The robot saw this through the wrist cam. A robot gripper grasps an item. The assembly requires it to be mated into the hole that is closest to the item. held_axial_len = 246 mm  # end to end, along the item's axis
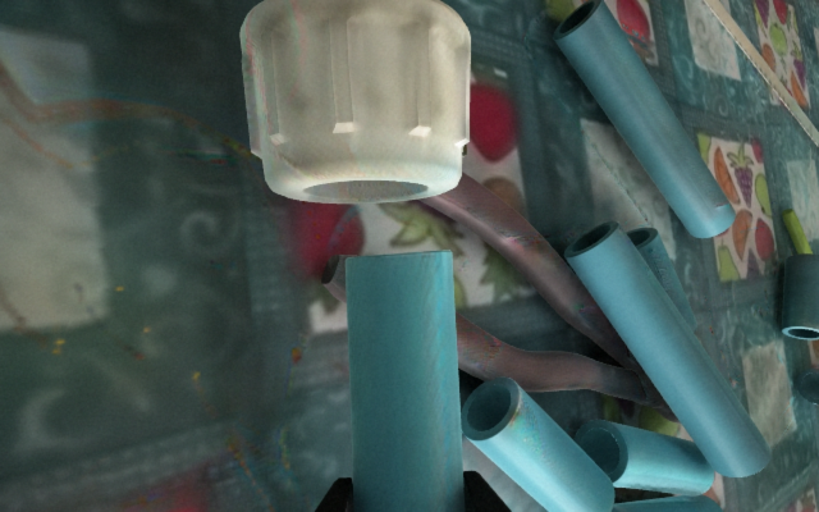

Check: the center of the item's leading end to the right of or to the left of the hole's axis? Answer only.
Right
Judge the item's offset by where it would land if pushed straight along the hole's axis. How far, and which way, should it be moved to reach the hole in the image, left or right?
6 mm left
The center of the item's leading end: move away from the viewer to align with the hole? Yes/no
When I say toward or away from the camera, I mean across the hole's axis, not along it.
No
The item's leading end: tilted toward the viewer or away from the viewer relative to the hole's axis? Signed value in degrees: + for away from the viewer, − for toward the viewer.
0.8
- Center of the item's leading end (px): (398, 251)
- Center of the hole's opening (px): (366, 191)
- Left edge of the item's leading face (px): (344, 253)
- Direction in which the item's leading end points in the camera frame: [-0.04, -1.00, 0.05]
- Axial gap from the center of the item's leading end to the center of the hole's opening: 11 mm
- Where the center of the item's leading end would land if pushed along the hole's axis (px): (396, 196)
